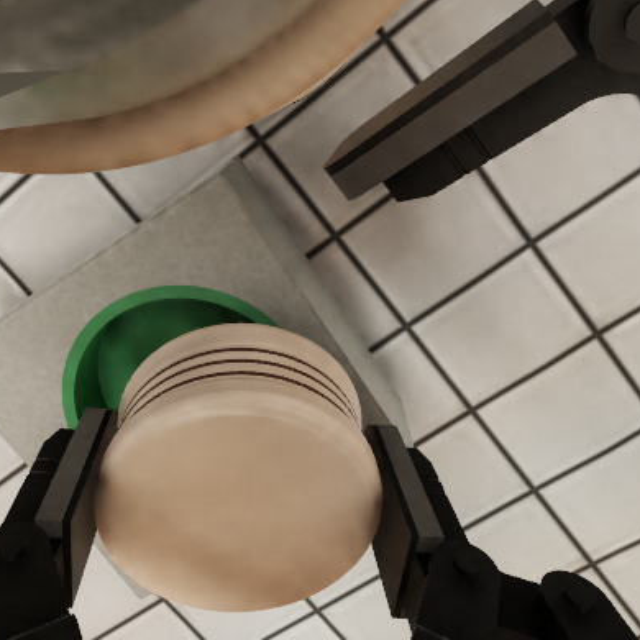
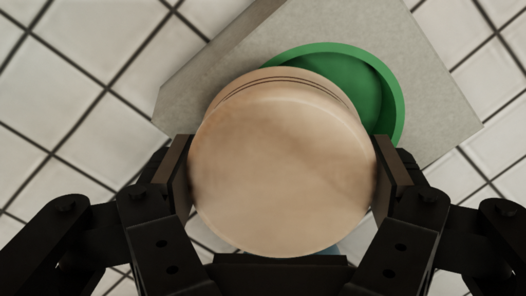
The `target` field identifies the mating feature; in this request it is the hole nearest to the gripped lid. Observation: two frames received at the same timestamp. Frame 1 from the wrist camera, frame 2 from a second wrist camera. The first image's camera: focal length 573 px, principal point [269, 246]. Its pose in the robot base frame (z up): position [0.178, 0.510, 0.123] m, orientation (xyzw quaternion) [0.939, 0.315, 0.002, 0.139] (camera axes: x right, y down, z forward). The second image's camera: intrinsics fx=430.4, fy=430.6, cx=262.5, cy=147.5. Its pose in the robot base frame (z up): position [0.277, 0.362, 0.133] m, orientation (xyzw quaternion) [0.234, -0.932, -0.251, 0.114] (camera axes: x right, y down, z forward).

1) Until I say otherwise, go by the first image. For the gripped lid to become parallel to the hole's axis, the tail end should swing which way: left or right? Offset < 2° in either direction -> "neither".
left
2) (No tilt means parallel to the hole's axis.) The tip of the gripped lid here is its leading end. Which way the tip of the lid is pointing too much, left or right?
It points too much to the left.
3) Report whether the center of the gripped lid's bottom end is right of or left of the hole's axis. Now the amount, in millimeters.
15.6 mm right
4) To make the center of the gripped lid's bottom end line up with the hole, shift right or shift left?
left
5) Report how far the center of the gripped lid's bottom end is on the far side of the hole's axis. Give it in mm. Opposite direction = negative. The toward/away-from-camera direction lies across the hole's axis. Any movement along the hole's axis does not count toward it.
-5.1
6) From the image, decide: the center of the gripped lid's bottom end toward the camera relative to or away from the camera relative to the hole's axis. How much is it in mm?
5.1 mm toward
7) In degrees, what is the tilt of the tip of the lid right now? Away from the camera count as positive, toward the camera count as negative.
-5.6°
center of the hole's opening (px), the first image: [187, 407]
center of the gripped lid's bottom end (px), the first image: [240, 426]
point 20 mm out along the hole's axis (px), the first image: [169, 449]
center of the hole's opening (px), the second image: [317, 129]
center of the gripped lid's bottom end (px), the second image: [281, 146]
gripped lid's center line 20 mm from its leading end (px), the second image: [280, 169]
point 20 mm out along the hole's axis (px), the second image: [328, 155]
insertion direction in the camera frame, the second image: [-0.10, -0.52, 0.85]
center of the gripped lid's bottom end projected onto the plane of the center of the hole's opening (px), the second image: [278, 135]
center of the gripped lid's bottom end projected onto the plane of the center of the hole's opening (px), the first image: [244, 409]
